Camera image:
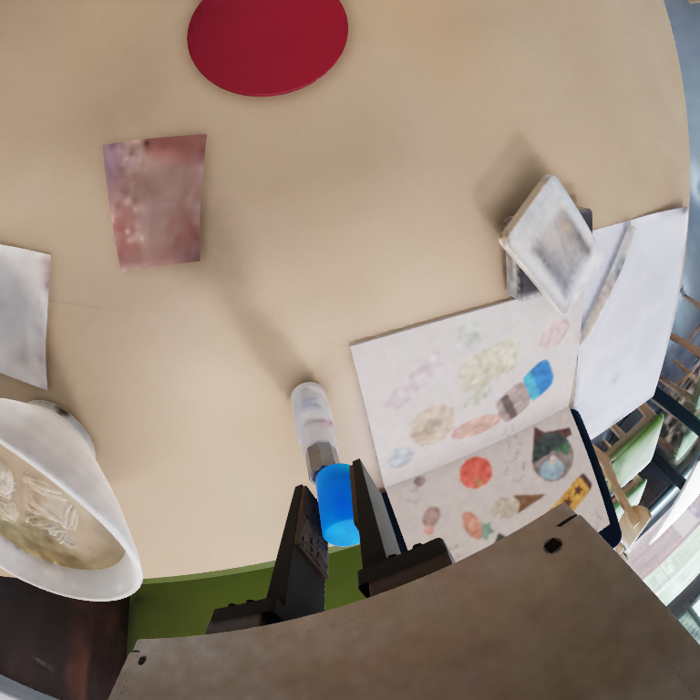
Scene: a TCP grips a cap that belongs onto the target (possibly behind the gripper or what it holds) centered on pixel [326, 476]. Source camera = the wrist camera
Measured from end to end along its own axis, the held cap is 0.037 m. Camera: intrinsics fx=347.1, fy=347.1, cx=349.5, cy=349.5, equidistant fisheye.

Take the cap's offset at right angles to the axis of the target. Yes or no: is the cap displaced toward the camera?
Yes

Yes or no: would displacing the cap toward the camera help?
No

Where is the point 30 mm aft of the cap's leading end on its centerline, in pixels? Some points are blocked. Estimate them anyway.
(346, 522)

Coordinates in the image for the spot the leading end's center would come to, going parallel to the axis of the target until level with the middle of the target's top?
(335, 472)

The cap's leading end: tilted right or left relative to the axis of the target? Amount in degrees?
Right, 3°

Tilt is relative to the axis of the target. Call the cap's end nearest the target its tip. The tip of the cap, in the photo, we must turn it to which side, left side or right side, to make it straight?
left

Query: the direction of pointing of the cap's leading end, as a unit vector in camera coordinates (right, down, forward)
[-0.16, -0.41, 0.90]

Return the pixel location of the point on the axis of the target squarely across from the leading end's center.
(327, 483)

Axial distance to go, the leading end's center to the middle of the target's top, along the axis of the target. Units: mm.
5.0 mm

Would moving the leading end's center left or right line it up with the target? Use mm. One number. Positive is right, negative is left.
-5.8

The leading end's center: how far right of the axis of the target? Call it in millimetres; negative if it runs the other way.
5.8

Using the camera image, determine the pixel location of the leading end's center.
(337, 478)

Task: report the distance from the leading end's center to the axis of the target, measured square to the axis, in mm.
6.0 mm
